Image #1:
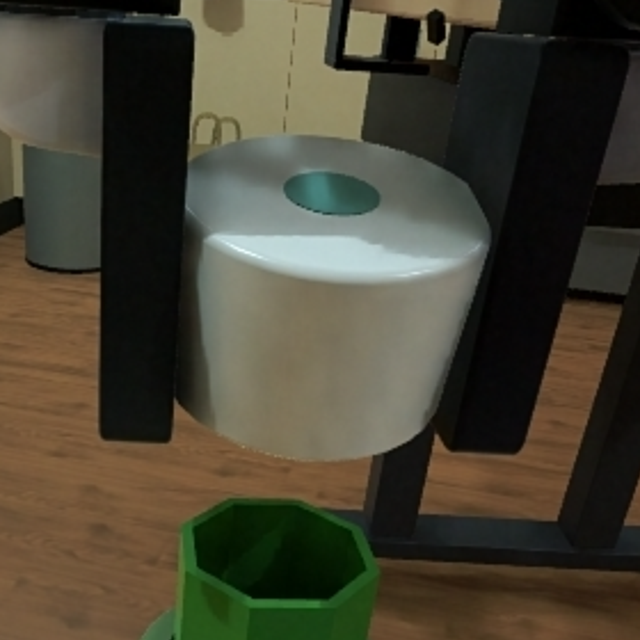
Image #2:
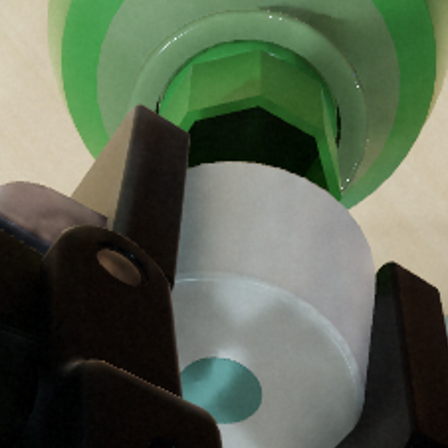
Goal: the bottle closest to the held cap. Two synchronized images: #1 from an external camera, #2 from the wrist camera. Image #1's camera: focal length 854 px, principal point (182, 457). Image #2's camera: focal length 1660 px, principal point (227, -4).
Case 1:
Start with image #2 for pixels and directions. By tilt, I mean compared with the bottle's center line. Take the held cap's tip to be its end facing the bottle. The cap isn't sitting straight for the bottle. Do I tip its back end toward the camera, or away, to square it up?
Toward
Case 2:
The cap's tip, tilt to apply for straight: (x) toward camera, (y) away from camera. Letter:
y
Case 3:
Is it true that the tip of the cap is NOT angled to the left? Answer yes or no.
yes
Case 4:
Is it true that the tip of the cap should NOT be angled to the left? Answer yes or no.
no
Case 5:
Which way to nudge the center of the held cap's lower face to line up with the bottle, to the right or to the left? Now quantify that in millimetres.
left, 0.2 mm
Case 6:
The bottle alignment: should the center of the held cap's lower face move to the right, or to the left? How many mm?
left, 0.2 mm
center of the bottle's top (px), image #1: (277, 547)
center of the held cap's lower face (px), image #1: (299, 373)
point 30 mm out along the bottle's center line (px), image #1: (307, 309)
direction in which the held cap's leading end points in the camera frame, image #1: [-0.06, 0.75, 0.66]
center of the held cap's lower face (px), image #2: (245, 265)
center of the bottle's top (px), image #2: (246, 184)
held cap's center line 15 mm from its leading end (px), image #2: (227, 354)
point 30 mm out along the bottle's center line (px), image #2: (243, 299)
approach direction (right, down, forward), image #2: [0.02, -0.31, 0.95]
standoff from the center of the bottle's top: 22.7 mm
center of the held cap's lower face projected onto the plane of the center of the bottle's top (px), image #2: (247, 182)
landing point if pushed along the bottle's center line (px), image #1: (276, 546)
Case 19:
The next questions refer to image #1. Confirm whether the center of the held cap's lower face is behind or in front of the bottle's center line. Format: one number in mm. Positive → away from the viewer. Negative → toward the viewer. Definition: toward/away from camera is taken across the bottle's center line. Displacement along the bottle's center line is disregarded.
0.3
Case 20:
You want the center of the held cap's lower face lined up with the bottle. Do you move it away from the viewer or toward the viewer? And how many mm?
toward, 0.3 mm
